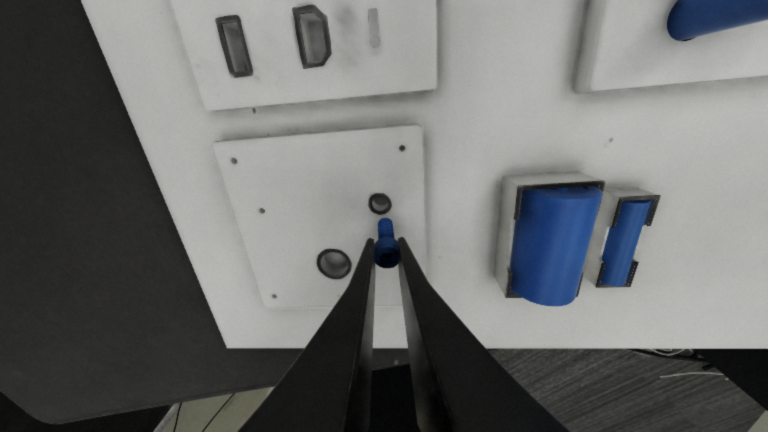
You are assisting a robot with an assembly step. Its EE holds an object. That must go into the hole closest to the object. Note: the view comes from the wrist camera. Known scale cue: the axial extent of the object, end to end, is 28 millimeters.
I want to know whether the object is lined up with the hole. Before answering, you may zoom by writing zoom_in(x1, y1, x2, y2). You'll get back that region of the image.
zoom_in(330, 180, 430, 280)
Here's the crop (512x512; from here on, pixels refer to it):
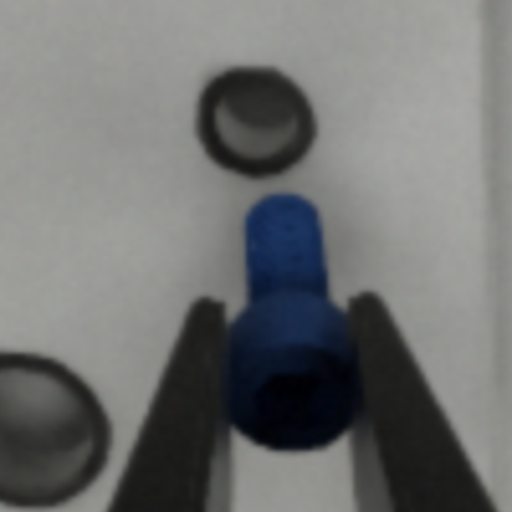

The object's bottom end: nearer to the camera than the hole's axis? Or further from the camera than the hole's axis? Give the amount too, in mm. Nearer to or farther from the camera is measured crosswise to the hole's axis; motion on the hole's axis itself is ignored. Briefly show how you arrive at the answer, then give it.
Leading end at (282,222), hole at (254,123)
Gap along the axis ≈ 4.7 mm
Pushed straight in, it lands at (285,205)
Its miss has a component of 74.2 px further from the camera
Scale that way ≈ 8.52 px/mm
Offset = 74.2 / 8.52 = 8.7 mm
So: further, 8.7 mm

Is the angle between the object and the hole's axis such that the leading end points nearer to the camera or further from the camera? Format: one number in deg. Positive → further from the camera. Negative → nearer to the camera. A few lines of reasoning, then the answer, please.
Leading end at (282,222)
20 mm back along its center line: (286,338)
If it were straight, that would be at (267,310)
The difference has a component of 25.5 px further from the camera
At about 9.43 px/mm, that's 25.5 / 9.43 = 2.7 mm
Its tail end leans asin(2.7 / 20) = 8° that way, so its leading end points nearer to the camera
So: -8

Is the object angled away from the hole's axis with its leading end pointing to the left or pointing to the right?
left

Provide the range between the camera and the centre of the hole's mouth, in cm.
14.4 cm

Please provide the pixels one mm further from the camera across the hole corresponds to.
8.7

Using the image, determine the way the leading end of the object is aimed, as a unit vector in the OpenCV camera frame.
[-0.01, -0.52, 0.85]
